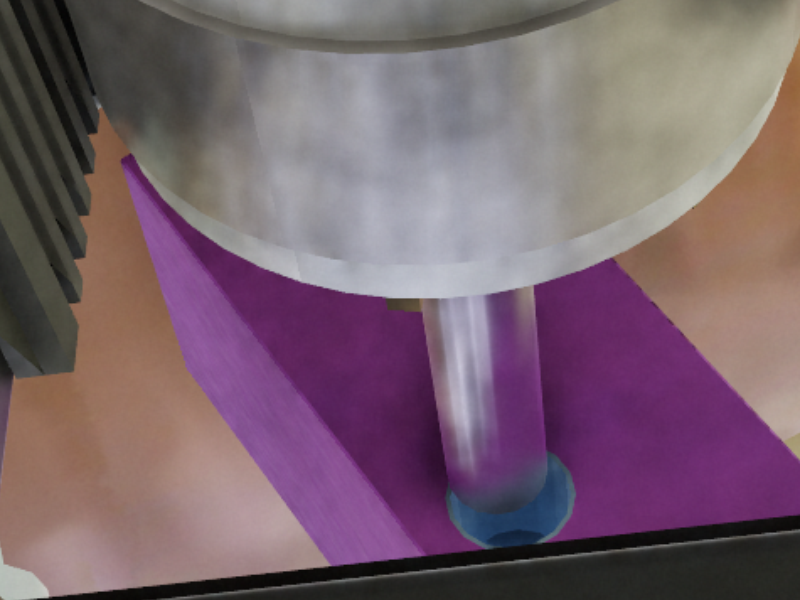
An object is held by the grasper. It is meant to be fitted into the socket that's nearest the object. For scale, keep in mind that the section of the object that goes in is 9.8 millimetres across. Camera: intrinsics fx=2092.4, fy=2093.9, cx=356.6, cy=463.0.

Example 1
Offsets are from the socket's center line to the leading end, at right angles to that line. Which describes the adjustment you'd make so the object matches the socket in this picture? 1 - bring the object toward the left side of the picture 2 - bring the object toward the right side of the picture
2
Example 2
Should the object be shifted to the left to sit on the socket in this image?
No
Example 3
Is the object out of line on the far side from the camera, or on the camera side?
On the far side from the camera, 2.7 mm.
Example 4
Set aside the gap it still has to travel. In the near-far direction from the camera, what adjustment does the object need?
Move it nearer the camera.
